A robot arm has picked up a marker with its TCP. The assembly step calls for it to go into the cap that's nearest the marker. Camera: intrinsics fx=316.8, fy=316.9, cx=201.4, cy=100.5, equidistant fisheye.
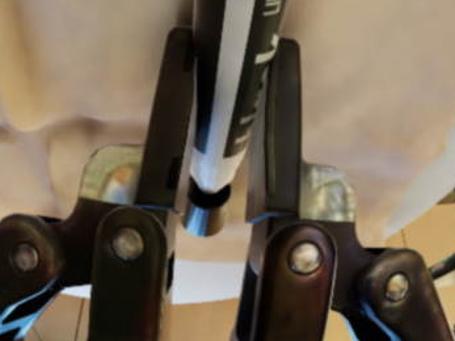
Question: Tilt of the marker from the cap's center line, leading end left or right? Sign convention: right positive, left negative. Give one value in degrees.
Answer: 0
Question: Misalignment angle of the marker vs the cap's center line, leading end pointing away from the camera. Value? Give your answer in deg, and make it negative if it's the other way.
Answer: 1
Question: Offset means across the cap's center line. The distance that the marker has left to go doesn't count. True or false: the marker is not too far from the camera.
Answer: False
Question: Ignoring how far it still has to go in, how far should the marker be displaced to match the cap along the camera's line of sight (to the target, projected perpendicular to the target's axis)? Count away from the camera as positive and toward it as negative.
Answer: -1.9 mm
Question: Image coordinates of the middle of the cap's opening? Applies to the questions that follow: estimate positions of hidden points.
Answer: [208, 188]
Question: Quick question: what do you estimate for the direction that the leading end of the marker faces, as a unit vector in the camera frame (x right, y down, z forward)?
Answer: [-0.07, 0.69, 0.72]
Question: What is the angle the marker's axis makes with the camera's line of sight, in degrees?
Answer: 29
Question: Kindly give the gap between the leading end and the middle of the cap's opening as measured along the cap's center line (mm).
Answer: 0.5
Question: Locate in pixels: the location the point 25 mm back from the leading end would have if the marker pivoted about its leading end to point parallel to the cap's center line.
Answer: [218, 139]
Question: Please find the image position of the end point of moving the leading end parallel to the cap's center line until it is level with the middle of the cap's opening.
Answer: [209, 184]
